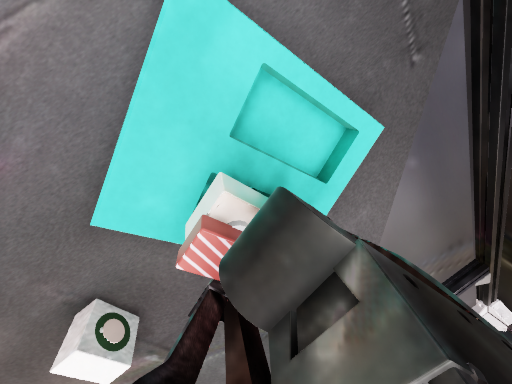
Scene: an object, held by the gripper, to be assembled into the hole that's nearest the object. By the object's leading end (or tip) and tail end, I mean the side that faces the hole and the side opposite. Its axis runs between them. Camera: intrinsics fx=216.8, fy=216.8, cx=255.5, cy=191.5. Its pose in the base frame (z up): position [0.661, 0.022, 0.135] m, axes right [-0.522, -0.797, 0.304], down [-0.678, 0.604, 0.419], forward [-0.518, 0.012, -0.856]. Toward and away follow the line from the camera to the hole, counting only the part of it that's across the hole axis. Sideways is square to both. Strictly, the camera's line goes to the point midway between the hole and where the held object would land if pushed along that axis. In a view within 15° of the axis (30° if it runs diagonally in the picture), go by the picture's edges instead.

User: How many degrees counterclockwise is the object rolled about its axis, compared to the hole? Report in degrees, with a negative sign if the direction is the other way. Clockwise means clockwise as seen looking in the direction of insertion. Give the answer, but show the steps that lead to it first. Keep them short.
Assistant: Across its leading end, its midline runs from [240, 245] to [275, 200]
Matched to the hole, that would run from [242, 246] to [273, 199]
So it's rolled about 6° clockwise
Final answer: -6

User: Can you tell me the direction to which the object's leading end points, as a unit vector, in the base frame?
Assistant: [-0.02, -0.13, -0.99]

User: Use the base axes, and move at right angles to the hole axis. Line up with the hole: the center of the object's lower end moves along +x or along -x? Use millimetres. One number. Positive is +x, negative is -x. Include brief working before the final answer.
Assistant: Move right ≈ -0.8 mm, along [-0.16, -0.99, 0.00]
Move farther from the camera ≈ 4.3 mm, along [-0.99, 0.16, 0.00]
x: -0.8 × -0.16 + 4.3 × -0.99 = -4.1 mm
Final answer: -4.1

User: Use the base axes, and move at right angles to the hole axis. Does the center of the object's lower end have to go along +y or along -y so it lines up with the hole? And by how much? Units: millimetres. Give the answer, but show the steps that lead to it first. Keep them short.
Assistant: Move right ≈ -0.8 mm, along [-0.16, -0.99, 0.00]
Move farther from the camera ≈ 4.3 mm, along [-0.99, 0.16, 0.00]
y: -0.8 × -0.99 + 4.3 × 0.16 = 1.5 mm
Final answer: 1.5 mm +y

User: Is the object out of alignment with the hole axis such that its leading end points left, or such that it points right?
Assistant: Right

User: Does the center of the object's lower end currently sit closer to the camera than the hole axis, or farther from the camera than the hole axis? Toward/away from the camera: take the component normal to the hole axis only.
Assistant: Closer

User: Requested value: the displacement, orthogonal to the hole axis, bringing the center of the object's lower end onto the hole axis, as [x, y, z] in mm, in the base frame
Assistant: [-4.1, 1.5, 0.0]

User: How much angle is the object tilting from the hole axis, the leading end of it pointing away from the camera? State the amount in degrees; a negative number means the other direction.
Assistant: 0

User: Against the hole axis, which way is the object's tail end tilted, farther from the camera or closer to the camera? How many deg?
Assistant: 0 degrees

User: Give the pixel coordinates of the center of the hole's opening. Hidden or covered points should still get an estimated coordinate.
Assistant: [252, 218]

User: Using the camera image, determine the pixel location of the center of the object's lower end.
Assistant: [257, 223]

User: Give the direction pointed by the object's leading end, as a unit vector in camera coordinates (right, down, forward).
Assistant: [-0.19, -0.48, 0.86]

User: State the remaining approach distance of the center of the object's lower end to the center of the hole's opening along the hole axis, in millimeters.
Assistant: 12.0 mm

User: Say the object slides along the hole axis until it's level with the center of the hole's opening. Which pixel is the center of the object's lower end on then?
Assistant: [251, 213]

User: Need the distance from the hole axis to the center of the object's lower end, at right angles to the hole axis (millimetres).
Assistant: 4.4
